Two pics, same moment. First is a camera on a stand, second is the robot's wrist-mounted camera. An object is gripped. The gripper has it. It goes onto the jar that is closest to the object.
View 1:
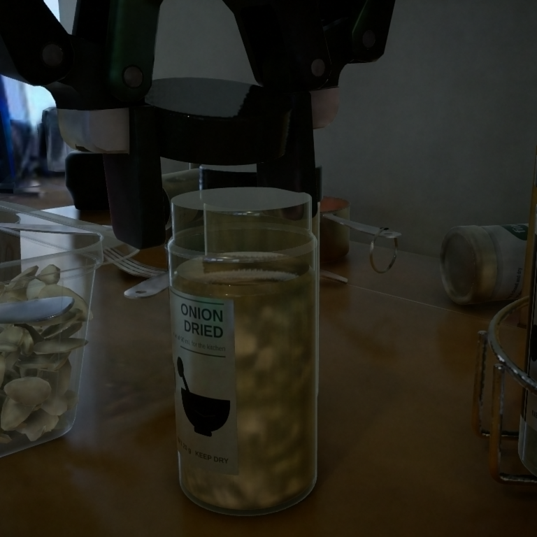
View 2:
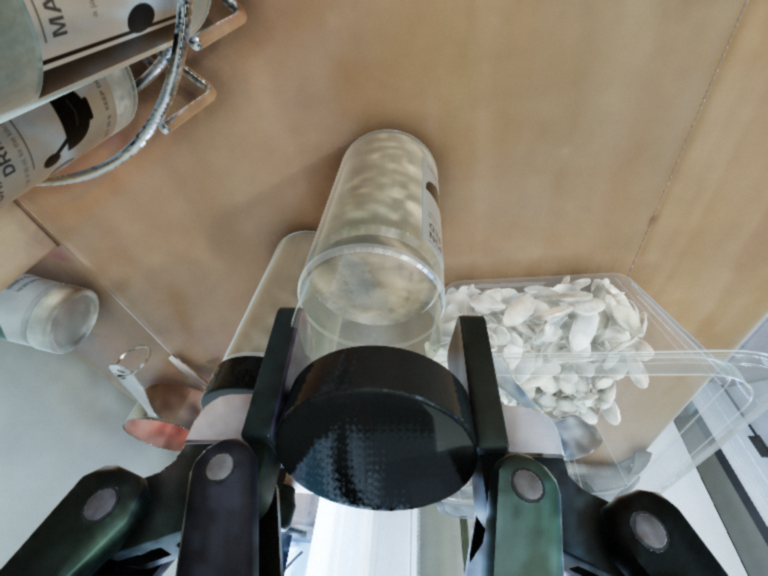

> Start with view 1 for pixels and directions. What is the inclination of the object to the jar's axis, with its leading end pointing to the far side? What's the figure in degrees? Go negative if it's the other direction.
11.7
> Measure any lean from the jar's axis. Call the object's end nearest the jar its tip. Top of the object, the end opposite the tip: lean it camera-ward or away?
Away
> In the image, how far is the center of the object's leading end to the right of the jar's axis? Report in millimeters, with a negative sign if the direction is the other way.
-8.6
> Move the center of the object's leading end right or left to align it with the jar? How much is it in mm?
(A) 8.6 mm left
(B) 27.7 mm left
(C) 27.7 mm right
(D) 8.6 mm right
D
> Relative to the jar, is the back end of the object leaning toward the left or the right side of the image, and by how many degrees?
Toward the right side, 5.3 degrees
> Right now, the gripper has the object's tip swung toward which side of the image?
Left
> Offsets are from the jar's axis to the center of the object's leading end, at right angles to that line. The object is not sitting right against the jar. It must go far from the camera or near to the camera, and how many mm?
Near to the camera, by 4.8 mm.
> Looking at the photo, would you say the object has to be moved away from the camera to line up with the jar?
No
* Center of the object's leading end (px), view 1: (209,139)
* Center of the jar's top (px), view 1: (241,197)
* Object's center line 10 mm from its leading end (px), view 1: (211,104)
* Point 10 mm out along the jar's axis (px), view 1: (240,161)
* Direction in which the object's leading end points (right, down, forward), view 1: [-0.10, 0.90, 0.43]
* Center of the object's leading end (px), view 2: (379,412)
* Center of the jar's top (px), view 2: (365,339)
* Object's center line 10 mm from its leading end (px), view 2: (375,450)
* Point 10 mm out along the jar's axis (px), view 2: (360,372)
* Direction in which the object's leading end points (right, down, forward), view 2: [0.06, -0.53, 0.84]
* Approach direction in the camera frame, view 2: [0.09, -0.71, 0.70]
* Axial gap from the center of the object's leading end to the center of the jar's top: 15.6 mm
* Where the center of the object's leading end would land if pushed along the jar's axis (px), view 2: (384,359)
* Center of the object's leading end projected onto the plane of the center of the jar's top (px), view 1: (210,195)
